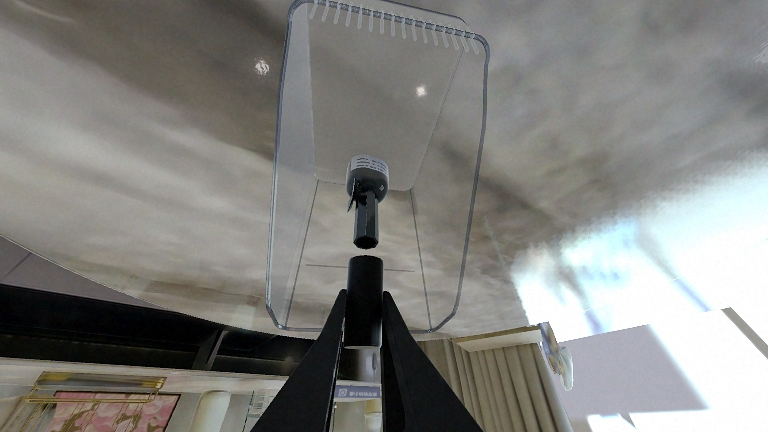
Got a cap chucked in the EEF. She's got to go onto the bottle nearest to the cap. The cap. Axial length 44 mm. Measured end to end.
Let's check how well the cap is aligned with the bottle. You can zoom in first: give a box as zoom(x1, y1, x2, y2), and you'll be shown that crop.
zoom(260, 200, 420, 360)
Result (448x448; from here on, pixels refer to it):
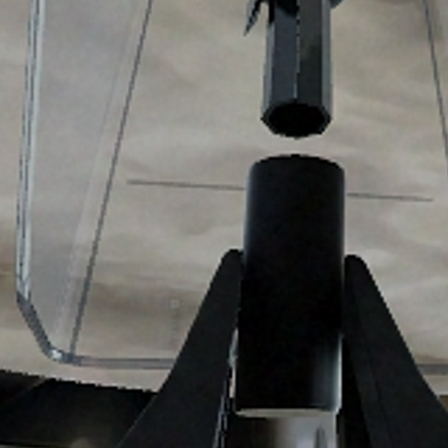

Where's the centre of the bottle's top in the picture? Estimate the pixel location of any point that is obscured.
(296, 119)

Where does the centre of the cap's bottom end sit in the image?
(296, 174)

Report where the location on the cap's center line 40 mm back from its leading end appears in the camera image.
(287, 387)

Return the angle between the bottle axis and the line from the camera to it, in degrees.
55°

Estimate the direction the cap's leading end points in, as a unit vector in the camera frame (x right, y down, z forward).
[0.00, -0.83, 0.55]

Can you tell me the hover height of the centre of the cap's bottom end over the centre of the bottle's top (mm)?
14 mm

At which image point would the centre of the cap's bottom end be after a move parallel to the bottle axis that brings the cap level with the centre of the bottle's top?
(298, 118)

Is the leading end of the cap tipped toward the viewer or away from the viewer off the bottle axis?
Toward

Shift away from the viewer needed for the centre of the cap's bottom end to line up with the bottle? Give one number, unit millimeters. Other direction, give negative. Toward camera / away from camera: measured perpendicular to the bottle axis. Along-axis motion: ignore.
0
